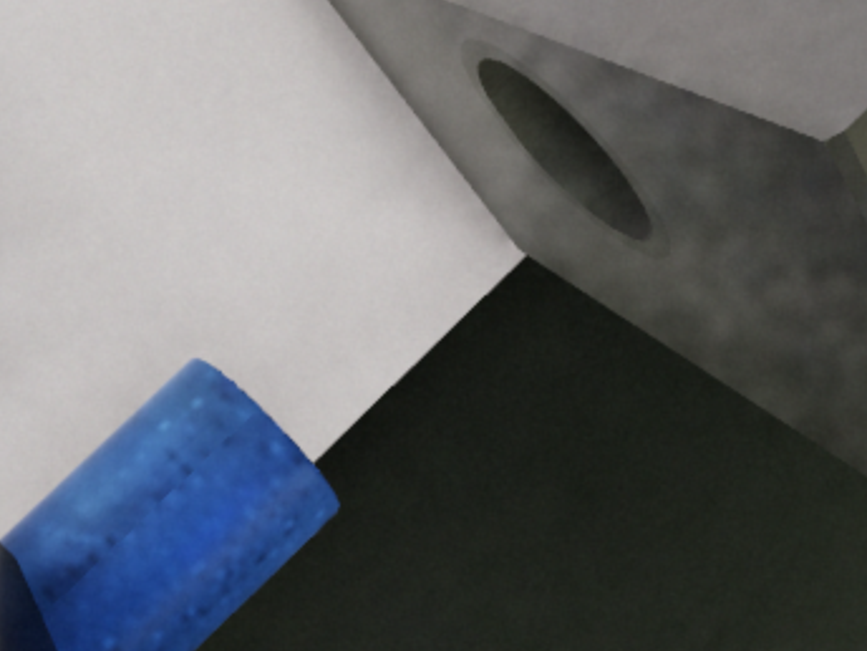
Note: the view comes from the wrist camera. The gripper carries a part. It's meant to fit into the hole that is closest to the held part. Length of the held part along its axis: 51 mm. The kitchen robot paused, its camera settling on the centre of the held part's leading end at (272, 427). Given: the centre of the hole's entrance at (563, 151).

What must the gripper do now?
Tilt the part's tail end 11° away from the camera, pivoting on its leading end. Then guide it straight in.
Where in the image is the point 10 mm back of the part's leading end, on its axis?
(168, 527)
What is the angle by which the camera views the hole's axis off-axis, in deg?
77
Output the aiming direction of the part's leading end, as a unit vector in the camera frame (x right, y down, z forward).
[0.72, -0.69, 0.09]
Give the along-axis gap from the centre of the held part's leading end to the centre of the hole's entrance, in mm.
27.1
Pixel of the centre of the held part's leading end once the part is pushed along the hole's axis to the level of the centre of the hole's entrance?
(560, 148)
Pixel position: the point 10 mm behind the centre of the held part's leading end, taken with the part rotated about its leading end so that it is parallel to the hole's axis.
(170, 526)
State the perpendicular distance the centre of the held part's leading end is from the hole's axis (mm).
0.3
